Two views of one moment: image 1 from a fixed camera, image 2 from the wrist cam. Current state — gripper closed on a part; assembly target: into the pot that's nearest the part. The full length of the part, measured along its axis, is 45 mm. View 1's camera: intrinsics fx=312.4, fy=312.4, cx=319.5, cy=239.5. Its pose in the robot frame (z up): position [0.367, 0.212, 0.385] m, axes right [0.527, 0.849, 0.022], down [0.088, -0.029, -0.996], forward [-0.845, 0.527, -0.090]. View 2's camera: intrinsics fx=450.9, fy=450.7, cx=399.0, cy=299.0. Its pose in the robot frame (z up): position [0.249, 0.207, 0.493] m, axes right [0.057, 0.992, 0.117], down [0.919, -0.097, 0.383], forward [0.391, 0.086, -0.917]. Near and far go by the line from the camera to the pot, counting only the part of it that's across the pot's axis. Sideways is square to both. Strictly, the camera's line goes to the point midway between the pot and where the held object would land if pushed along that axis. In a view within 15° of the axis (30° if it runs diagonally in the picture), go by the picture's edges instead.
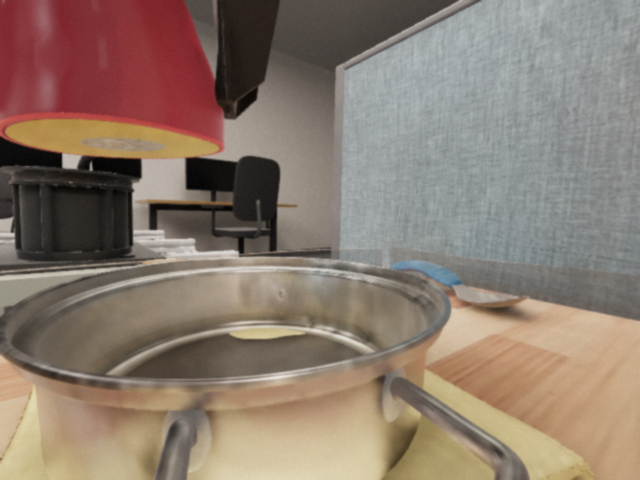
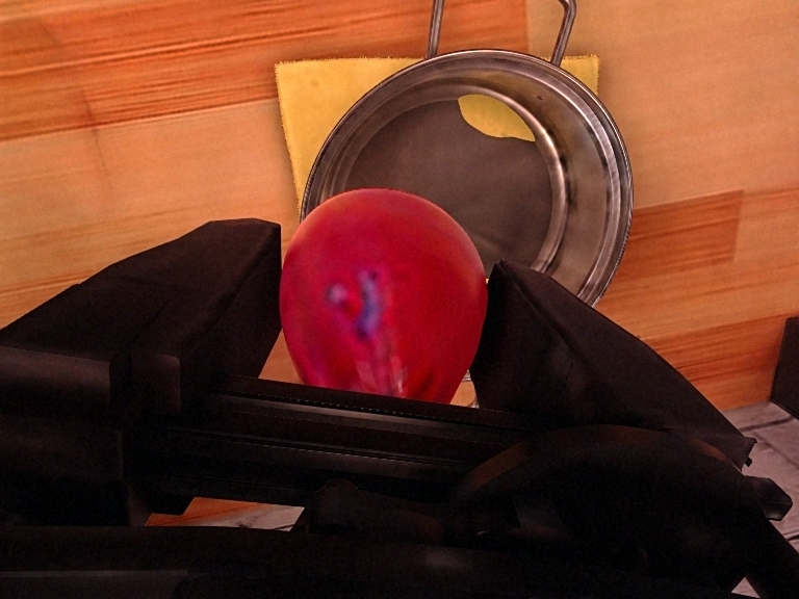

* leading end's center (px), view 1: [124, 144]
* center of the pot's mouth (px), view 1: [257, 283]
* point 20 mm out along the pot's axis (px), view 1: [257, 210]
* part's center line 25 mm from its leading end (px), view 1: [112, 21]
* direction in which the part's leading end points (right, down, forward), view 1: [0.03, 0.99, 0.11]
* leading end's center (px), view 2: [379, 284]
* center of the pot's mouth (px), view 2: [471, 237]
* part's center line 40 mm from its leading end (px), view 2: [384, 384]
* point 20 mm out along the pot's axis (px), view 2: [492, 257]
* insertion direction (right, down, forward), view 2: [-0.12, -0.38, 0.92]
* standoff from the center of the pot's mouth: 33.8 mm
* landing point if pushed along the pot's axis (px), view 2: [370, 243]
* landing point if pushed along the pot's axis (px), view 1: [129, 296]
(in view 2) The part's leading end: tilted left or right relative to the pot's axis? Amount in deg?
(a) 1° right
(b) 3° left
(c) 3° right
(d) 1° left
c
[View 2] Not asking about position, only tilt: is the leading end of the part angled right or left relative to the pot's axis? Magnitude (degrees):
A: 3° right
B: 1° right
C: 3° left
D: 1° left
A
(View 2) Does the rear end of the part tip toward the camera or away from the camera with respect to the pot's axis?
toward
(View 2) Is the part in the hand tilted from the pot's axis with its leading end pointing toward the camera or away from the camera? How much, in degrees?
away, 2°
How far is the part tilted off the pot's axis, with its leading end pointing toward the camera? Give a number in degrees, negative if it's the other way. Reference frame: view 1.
0
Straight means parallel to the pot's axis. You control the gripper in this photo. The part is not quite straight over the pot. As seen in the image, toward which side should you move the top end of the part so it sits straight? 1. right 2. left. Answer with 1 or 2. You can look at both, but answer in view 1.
1
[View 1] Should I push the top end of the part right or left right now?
Right
